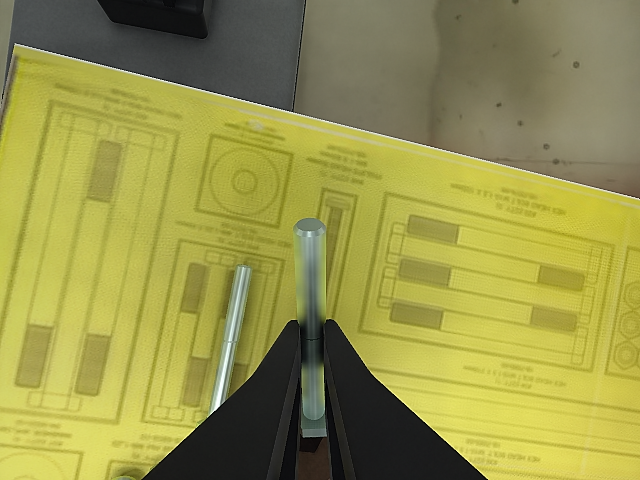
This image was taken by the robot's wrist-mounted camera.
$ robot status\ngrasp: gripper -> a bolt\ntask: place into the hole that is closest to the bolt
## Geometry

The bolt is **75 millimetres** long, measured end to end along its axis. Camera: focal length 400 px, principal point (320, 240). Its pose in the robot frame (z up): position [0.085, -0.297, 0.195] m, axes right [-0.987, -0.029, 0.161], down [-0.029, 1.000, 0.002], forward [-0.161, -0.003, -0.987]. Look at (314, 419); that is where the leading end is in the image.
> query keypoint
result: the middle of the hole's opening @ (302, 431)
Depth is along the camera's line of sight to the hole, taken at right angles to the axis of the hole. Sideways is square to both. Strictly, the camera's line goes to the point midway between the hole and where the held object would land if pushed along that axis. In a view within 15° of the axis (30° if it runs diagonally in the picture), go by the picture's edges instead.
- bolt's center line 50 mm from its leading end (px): (311, 307)
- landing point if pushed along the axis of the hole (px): (306, 437)
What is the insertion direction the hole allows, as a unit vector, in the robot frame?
[0.14, 0.81, -0.57]
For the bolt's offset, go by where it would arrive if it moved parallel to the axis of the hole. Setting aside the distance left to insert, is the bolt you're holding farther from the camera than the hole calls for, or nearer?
Nearer
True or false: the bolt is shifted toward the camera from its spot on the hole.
True
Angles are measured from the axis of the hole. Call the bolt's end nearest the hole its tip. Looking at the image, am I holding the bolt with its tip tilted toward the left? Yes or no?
No
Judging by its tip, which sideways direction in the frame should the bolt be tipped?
Left
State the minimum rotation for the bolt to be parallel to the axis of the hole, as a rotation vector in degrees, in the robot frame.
[-2, -8, -12]
